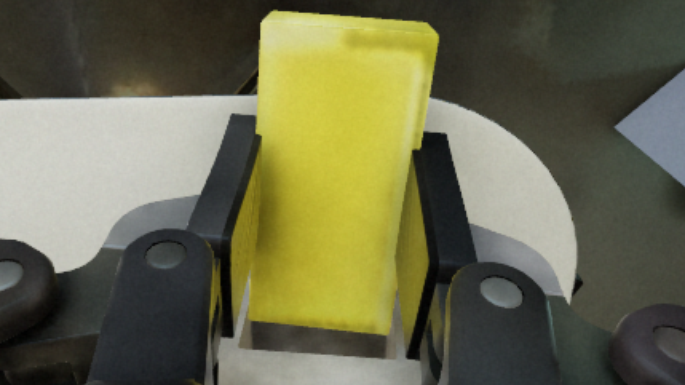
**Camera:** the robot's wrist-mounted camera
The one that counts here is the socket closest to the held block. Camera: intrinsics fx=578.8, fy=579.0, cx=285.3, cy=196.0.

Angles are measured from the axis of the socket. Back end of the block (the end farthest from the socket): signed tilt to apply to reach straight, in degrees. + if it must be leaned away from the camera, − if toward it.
-2°
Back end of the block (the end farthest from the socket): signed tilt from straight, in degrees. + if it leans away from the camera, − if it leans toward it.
2°
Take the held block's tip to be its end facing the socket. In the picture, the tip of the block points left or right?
left
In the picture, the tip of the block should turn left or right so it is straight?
right
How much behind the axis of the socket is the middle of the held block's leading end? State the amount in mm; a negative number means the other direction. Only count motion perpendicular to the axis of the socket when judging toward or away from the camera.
0
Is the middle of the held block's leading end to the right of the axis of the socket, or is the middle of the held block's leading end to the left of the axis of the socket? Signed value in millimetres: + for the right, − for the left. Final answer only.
0
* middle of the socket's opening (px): [318, 325]
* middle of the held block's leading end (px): [319, 308]
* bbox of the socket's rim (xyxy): [237, 295, 397, 359]
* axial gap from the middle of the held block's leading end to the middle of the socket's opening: 5 mm
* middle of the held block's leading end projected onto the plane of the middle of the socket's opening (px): [318, 324]
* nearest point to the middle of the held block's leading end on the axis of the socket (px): [319, 308]
